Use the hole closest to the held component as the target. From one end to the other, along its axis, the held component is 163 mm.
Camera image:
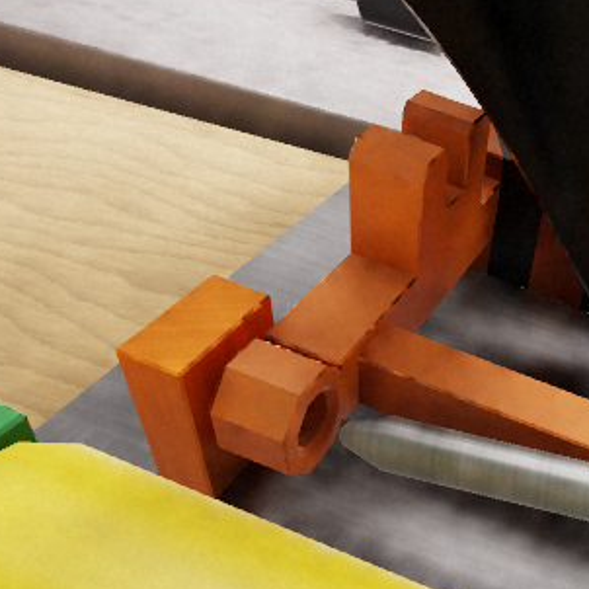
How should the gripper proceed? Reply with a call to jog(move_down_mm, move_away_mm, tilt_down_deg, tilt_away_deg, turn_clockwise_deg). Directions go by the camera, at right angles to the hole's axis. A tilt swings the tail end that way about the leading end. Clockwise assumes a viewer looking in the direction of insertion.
jog(0.0, 4.4, 8, 1, 0)
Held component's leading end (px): [343, 432]
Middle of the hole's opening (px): [318, 422]
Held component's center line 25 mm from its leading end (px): [568, 486]
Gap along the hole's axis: 4.9 mm
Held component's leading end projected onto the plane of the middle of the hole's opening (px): [302, 416]
